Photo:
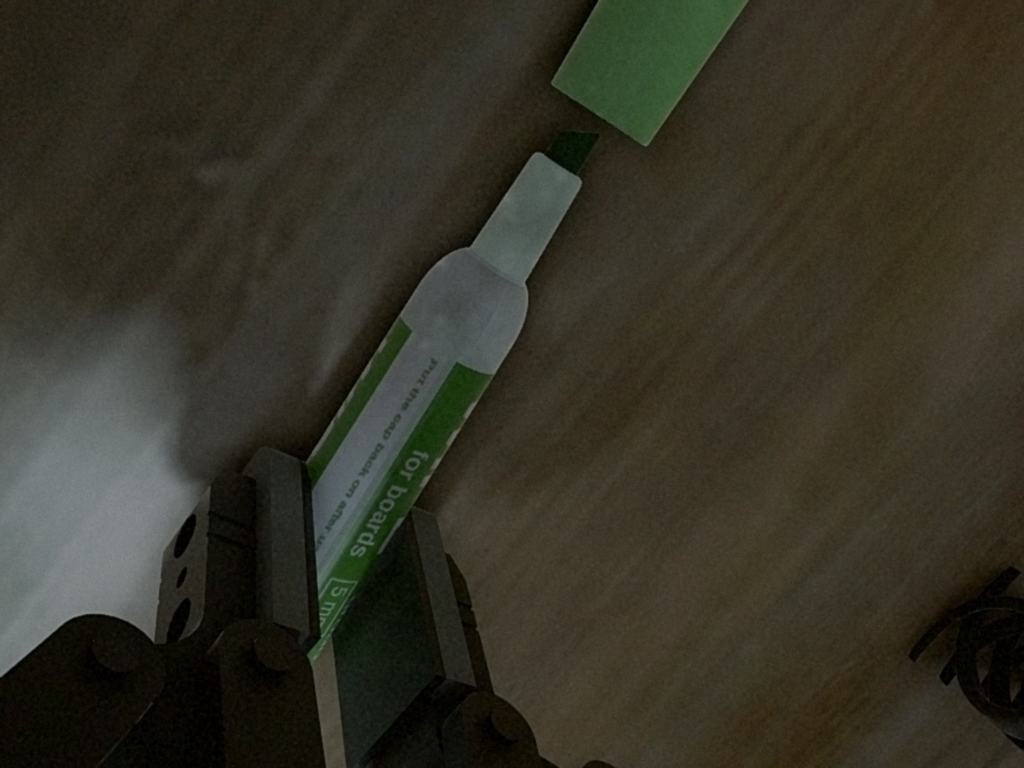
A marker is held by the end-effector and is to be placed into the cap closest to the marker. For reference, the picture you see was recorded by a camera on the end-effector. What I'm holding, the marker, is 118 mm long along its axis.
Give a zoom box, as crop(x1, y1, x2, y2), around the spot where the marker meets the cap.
crop(460, 30, 800, 370)
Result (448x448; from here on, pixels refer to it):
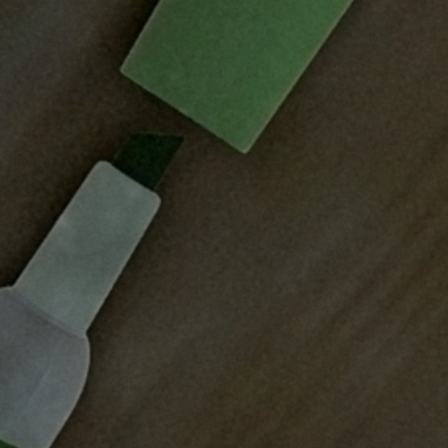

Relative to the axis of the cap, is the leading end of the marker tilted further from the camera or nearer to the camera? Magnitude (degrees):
1 deg further

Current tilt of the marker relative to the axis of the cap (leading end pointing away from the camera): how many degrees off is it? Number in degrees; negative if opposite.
1

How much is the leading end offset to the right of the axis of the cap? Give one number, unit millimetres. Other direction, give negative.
0.1

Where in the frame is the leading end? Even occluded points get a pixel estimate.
(172, 129)

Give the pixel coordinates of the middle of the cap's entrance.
(182, 112)

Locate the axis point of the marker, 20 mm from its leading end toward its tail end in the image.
(71, 290)

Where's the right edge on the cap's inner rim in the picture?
(237, 148)

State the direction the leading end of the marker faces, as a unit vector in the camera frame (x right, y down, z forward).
[0.53, -0.82, -0.22]

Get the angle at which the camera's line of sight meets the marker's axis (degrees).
89

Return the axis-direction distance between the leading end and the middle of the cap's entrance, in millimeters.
2.0

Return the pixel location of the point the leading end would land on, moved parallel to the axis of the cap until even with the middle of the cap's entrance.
(183, 113)

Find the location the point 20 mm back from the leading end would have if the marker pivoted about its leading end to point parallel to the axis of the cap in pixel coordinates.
(71, 289)
